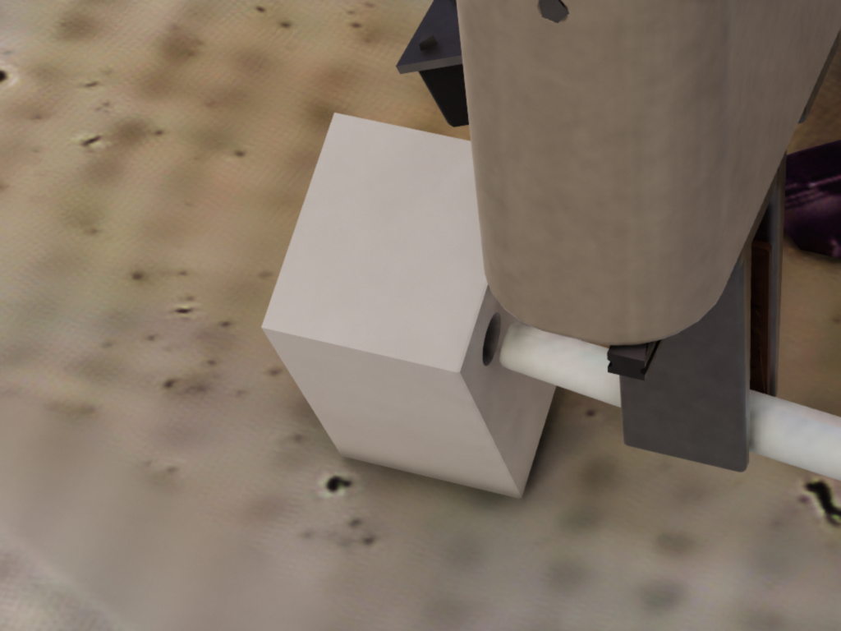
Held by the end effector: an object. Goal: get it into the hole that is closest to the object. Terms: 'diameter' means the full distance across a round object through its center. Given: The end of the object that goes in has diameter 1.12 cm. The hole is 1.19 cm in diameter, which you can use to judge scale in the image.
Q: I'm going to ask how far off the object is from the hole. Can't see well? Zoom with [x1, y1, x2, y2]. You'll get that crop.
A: [470, 270, 630, 430]
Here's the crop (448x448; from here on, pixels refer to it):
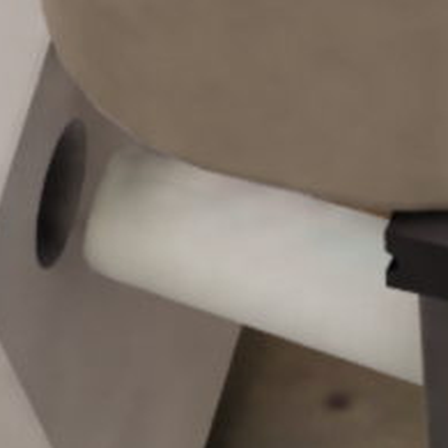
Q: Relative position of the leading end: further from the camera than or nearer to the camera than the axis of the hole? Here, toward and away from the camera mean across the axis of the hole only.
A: Further
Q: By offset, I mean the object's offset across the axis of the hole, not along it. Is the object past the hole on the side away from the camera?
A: Yes
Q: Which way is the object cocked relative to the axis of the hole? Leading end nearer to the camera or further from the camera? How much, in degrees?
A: Nearer, 5°
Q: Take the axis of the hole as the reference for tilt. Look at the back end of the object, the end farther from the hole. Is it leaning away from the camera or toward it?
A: Away
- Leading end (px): [98, 204]
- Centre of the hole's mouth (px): [61, 193]
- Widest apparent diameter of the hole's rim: 157 px
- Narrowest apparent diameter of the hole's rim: 39 px
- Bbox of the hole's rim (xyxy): [35, 116, 86, 270]
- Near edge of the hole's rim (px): [41, 189]
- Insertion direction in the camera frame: [-0.94, -0.21, 0.28]
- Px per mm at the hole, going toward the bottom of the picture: 13.1
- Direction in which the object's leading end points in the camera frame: [-0.94, -0.29, 0.19]
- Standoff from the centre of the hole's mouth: 3 mm
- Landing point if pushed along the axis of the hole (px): [65, 197]
